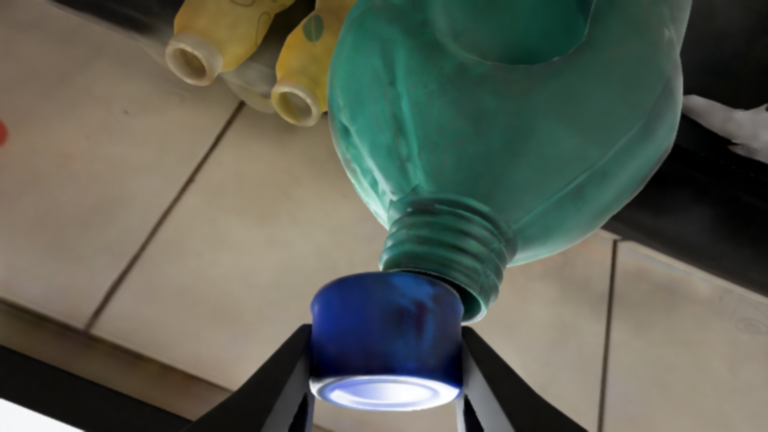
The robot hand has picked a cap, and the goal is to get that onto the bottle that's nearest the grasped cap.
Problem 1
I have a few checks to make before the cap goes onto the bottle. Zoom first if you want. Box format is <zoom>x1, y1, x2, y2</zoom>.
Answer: <zoom>260, 102, 590, 432</zoom>
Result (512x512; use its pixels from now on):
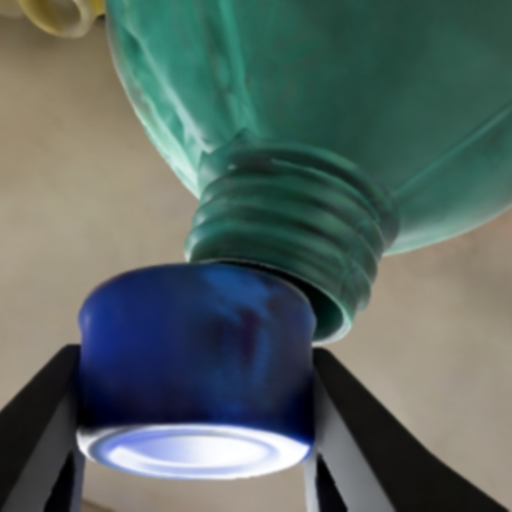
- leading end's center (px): [196, 314]
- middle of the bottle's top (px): [265, 304]
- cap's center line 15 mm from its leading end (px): [195, 415]
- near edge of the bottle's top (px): [281, 266]
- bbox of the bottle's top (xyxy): [183, 256, 352, 345]
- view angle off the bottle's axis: 65°
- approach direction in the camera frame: [0.32, -0.79, 0.53]
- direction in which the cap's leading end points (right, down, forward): [0.02, -0.83, 0.56]
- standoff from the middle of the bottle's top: 7 mm
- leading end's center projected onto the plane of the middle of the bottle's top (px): [210, 275]
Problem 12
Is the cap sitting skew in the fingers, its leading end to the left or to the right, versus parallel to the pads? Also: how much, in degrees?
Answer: 0°
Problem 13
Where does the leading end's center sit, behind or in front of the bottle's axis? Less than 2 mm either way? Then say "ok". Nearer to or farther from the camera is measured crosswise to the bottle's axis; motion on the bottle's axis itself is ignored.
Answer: in front
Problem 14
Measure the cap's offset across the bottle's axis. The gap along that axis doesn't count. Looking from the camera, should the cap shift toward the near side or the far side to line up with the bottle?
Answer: Far side
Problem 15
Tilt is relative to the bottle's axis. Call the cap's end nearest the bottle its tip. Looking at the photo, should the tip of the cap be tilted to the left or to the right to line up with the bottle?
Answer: To the right.
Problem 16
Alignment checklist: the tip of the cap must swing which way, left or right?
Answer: right
